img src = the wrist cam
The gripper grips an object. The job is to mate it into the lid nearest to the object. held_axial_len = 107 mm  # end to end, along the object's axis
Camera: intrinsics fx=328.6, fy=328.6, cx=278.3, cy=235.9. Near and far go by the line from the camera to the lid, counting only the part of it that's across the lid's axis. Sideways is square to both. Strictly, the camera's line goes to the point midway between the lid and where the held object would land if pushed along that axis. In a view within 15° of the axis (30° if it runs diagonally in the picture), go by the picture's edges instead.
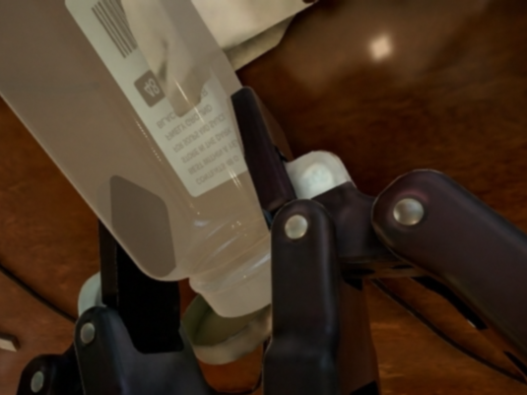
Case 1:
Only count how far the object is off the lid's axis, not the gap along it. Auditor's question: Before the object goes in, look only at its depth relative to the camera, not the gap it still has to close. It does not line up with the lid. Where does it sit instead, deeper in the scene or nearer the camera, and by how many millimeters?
Nearer the camera, 21.8 mm
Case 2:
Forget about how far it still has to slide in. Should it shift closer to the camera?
No
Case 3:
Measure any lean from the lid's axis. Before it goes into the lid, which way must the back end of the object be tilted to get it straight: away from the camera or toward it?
The back end must be tilted 5° toward the camera.
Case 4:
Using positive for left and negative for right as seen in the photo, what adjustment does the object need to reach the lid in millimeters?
+14.5 mm
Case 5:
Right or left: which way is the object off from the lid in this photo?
It's off to the right.
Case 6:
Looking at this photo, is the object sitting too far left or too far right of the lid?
It's sitting too far right.
